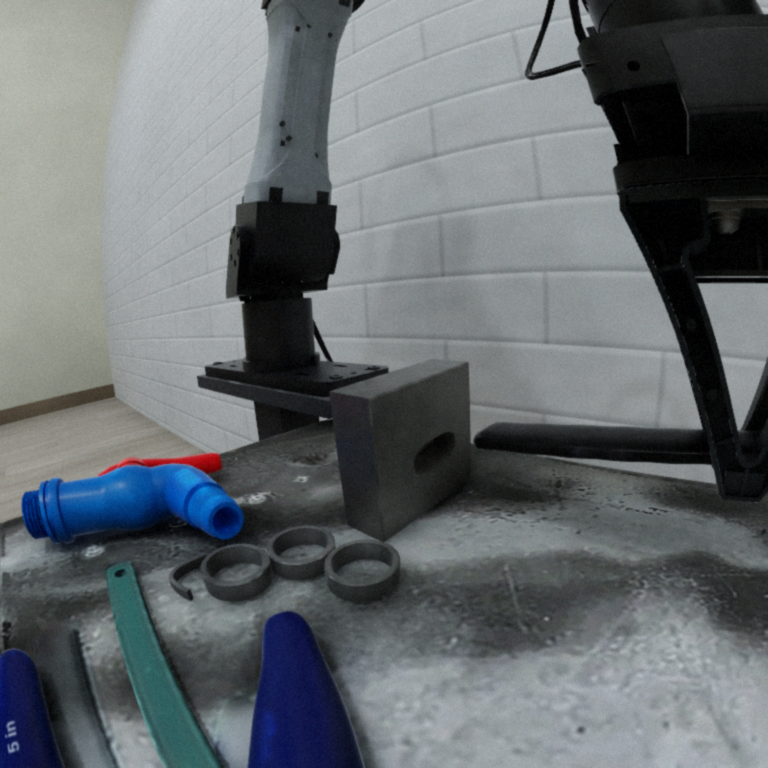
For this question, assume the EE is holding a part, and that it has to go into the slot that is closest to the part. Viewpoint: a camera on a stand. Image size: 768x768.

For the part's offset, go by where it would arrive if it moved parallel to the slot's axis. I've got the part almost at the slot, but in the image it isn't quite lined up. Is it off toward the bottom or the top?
top

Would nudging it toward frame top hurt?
Yes

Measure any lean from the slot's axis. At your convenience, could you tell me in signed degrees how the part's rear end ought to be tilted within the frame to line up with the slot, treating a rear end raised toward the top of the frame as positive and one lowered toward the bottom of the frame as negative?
-5.7°

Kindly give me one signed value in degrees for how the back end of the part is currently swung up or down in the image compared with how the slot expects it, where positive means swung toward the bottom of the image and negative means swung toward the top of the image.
-5.7°

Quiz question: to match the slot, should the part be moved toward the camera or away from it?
Toward it
